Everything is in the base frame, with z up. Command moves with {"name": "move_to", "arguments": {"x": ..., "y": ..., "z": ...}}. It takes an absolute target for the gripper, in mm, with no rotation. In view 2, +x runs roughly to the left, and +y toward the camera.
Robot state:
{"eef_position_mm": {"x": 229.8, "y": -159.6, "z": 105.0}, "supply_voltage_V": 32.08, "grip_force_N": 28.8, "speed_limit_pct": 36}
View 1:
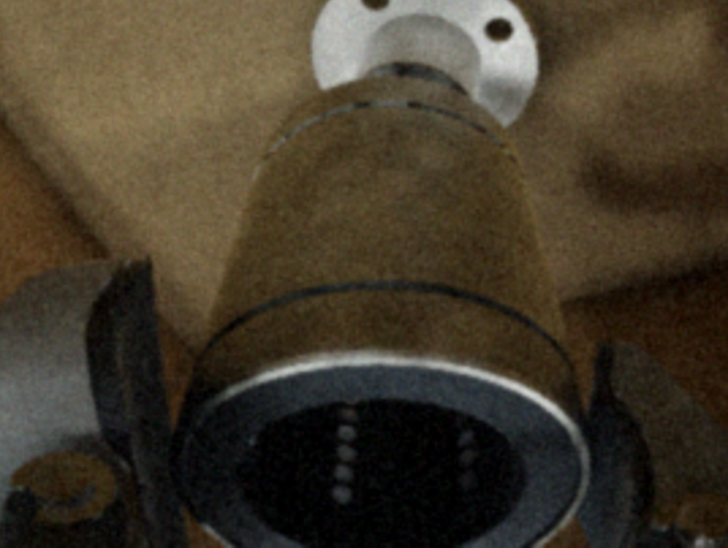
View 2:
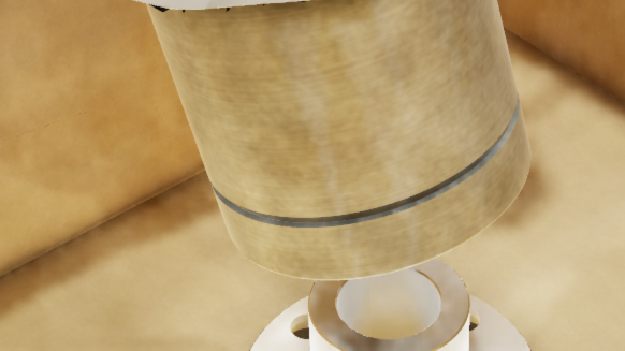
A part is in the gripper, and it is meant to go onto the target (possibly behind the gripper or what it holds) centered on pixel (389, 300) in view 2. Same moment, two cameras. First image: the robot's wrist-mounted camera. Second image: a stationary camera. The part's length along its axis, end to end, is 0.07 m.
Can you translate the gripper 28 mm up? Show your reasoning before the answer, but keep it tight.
Now at {"x": 229.8, "y": -159.6, "z": 105.0}
Move by {"x": 0.0, "y": 0.0, "z": 28.0}
x: 229.8 + 0.0 = 229.8
y: -159.6 + 0.0 = -159.6
z: 105.0 + 28.0 = 133.0
So: {"name": "move_to", "arguments": {"x": 229.8, "y": -159.6, "z": 133.0}}
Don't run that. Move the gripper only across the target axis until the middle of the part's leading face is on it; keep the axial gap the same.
{"name": "move_to", "arguments": {"x": 228.2, "y": -160.1, "z": 105.0}}
